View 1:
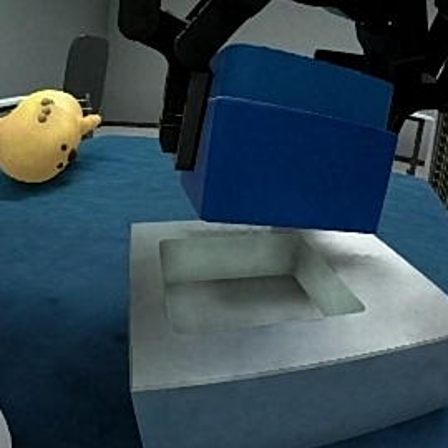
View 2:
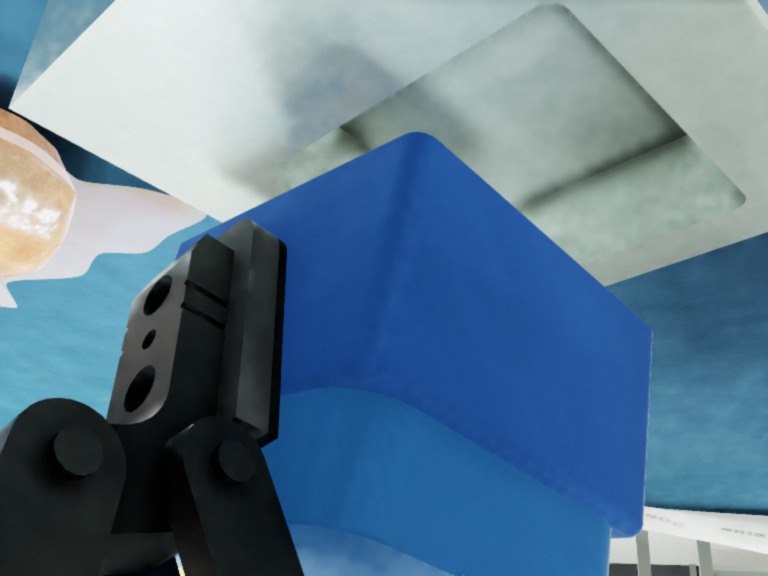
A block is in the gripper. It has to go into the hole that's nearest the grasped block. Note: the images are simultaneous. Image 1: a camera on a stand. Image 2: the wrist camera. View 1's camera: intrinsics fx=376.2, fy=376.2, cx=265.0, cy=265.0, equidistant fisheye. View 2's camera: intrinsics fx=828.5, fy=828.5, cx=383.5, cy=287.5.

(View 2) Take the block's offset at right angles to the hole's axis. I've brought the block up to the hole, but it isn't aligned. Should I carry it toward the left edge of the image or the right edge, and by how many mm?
The right edge, 17.9 mm

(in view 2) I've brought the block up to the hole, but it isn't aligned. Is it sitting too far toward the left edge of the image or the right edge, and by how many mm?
The left edge, 17.9 mm

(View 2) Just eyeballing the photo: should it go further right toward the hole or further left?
It should go further right.

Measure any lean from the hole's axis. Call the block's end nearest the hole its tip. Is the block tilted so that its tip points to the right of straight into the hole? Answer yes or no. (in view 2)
yes

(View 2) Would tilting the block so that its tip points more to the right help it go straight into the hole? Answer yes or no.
no

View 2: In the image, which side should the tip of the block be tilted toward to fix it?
Left

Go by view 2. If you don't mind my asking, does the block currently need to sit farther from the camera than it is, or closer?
closer
